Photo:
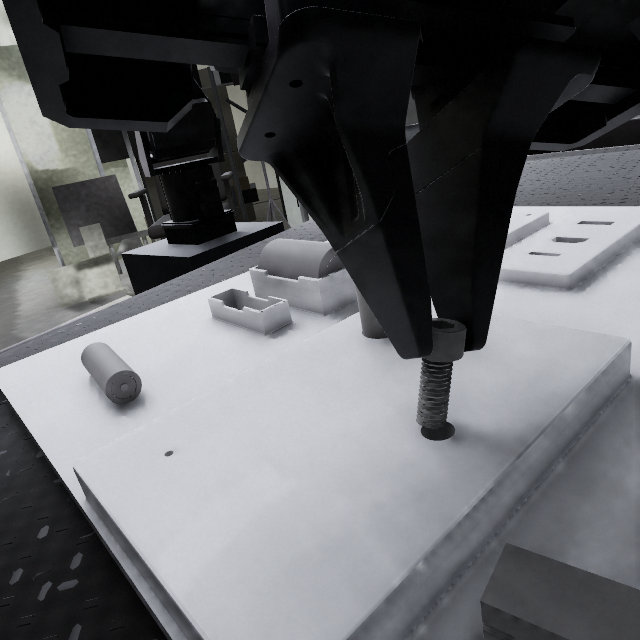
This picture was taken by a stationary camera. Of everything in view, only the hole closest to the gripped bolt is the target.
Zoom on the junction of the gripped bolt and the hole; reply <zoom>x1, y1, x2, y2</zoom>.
<zoom>370, 330, 520, 480</zoom>
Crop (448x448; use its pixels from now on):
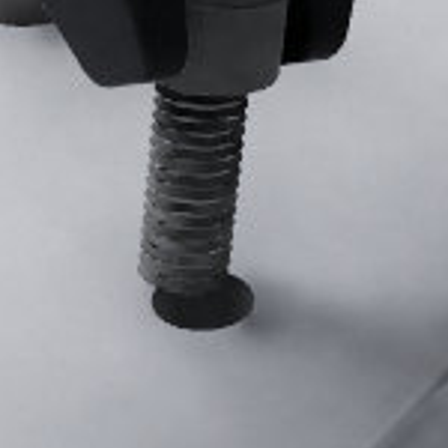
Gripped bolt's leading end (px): [182, 274]
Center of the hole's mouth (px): [202, 298]
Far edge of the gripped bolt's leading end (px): [179, 253]
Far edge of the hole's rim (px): [199, 270]
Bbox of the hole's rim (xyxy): [153, 270, 253, 329]
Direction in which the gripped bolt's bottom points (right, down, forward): [-0.03, 0.96, 0.29]
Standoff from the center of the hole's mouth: 1.1 mm
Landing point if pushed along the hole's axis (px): [183, 284]

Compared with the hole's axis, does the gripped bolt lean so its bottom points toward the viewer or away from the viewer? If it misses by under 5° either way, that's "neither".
Toward

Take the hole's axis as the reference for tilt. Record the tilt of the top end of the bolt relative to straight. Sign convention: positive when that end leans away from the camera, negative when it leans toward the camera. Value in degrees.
7°

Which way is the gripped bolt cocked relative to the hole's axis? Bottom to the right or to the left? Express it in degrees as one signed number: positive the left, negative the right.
11

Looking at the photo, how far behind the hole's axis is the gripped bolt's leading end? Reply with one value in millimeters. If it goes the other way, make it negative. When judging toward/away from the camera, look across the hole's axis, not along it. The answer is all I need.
2.5
